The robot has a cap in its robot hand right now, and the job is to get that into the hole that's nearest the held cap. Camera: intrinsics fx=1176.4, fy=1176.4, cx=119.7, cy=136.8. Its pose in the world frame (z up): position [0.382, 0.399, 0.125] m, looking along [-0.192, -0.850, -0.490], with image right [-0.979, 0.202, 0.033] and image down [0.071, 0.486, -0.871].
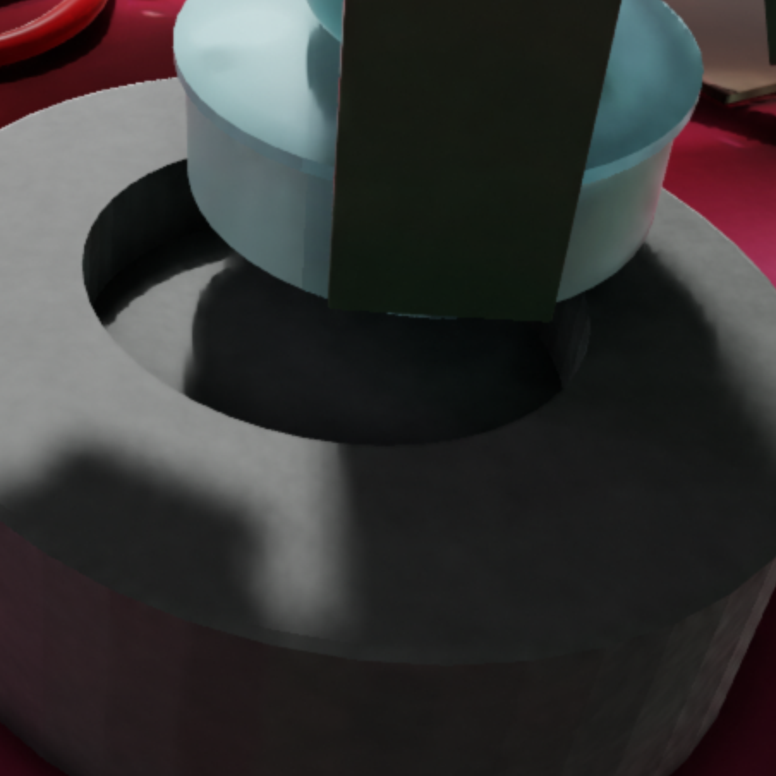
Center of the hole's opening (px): (329, 267)
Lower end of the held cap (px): (412, 168)
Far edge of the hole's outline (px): (354, 150)
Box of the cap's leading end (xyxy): [187, 54, 654, 324]
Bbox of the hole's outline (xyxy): [83, 145, 590, 444]
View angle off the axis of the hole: 55 degrees
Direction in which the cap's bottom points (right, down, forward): [0.05, 0.83, 0.56]
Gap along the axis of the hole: 0.7 cm
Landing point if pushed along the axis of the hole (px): (404, 209)
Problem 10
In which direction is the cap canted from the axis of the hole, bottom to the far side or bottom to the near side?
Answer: Far side
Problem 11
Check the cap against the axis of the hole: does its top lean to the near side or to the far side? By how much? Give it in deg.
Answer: 6 degrees to the near side
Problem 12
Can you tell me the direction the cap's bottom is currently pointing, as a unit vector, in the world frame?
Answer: [-0.10, -0.07, -0.99]
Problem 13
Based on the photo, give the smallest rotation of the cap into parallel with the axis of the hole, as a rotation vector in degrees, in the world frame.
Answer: [4, -6, 0]
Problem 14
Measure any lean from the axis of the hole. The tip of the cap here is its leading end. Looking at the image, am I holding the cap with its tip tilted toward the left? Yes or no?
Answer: No
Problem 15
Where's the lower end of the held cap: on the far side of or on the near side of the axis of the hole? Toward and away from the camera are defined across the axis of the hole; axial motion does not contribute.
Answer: Far side
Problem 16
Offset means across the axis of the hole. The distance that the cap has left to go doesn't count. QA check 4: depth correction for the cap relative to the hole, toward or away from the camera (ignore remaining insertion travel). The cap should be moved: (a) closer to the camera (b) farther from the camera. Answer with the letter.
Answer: a
